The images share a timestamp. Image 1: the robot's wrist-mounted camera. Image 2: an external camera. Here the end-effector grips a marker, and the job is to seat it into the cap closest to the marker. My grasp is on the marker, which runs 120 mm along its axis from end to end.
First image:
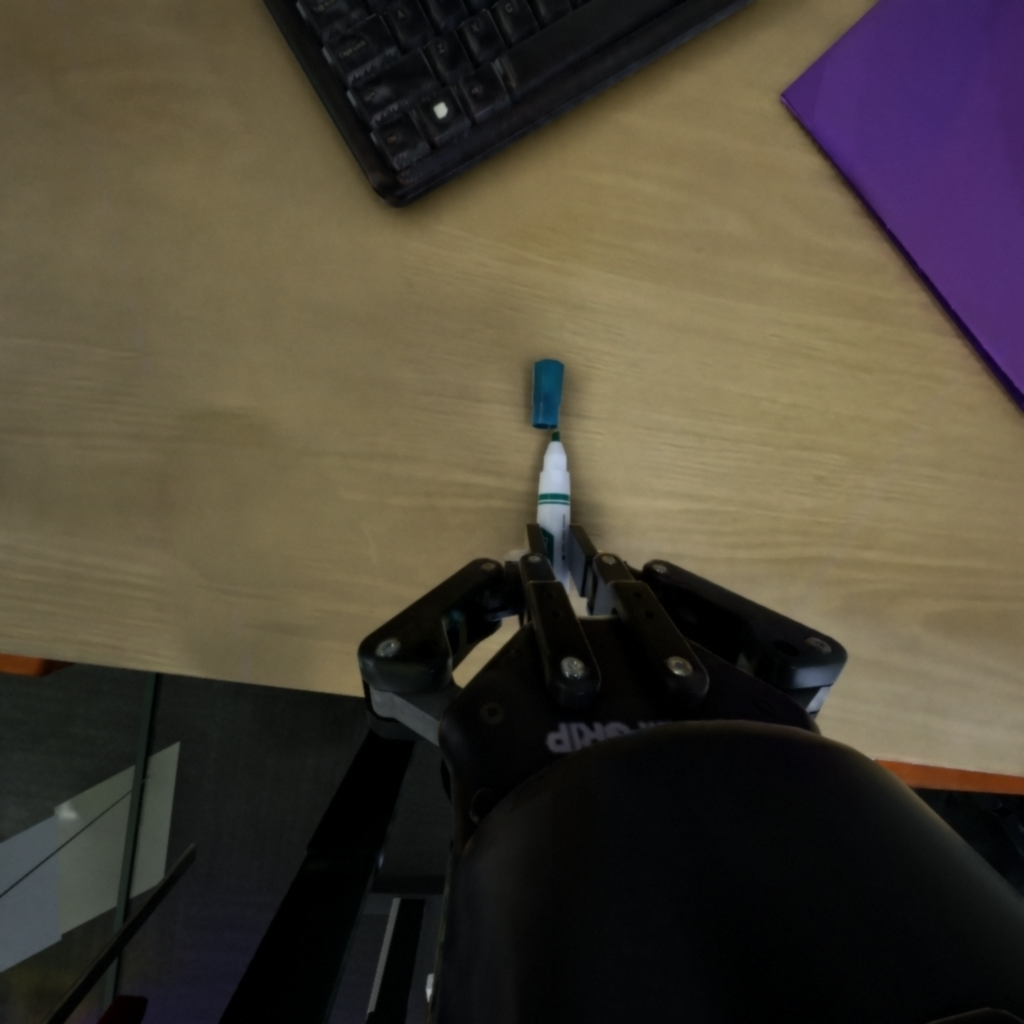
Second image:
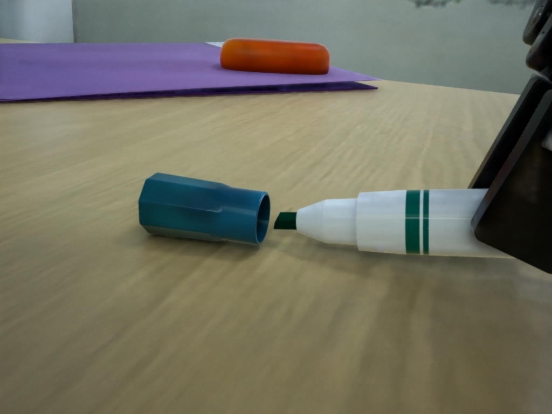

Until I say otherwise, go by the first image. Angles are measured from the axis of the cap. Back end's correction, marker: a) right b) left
b

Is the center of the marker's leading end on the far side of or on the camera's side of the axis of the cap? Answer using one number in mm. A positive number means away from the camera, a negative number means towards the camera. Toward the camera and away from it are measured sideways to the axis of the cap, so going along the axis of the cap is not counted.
+4.7

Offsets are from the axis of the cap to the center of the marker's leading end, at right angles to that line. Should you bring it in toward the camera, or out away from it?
In toward the camera

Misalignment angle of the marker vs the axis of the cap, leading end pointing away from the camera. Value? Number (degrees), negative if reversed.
+7

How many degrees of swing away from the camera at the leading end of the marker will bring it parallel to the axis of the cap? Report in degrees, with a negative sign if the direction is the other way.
-7

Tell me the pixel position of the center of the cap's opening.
x=545, y=426

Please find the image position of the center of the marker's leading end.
x=556, y=430

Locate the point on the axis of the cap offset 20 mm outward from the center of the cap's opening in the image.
x=542, y=463

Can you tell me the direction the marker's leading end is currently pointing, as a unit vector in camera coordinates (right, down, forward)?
[0.04, -0.99, 0.10]

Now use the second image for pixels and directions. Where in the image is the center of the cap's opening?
x=263, y=218

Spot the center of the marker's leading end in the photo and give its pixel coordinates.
x=273, y=222

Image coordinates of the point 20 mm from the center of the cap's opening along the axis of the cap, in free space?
x=336, y=229

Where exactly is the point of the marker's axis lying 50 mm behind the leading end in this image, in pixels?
x=458, y=224

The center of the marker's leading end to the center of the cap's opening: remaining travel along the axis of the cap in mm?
0.9 mm

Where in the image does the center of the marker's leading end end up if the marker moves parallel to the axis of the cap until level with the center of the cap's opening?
x=269, y=222

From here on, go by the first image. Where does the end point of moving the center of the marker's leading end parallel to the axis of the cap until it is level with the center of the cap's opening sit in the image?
x=556, y=428
